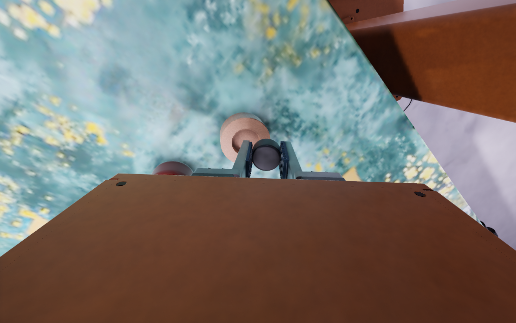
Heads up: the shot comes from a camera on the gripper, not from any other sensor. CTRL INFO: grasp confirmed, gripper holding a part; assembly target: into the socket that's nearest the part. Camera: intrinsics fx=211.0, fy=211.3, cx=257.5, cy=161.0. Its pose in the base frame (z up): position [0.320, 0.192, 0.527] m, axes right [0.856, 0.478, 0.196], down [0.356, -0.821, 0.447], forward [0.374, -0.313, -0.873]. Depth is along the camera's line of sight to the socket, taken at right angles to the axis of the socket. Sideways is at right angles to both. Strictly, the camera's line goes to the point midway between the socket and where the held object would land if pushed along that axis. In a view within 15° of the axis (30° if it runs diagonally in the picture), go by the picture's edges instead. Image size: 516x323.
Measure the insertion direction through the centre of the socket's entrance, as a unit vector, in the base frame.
[0.00, 0.00, -1.00]
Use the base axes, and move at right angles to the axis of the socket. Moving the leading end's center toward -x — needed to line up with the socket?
yes
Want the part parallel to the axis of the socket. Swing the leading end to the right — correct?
no
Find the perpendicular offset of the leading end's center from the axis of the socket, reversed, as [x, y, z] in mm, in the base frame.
[-12.4, -7.8, 0.0]
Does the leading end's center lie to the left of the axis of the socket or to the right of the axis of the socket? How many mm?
13.7 mm right
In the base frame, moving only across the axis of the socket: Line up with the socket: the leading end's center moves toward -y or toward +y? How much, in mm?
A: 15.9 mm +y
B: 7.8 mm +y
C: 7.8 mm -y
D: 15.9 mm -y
C
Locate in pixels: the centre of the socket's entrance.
[246, 142]
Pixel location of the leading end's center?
[266, 151]
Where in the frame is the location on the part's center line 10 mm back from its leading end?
[266, 156]
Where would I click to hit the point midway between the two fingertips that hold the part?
[266, 153]
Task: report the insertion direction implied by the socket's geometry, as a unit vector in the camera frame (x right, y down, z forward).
[-0.20, -0.45, 0.87]
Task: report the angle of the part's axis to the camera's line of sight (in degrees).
25
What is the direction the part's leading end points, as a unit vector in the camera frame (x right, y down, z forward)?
[0.04, -0.47, 0.88]
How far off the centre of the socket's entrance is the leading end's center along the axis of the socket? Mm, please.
Hard to tell from this far: roughly 23 to 46 mm. A closer look would settle it.
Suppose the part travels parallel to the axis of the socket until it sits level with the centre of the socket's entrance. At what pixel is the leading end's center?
[260, 140]
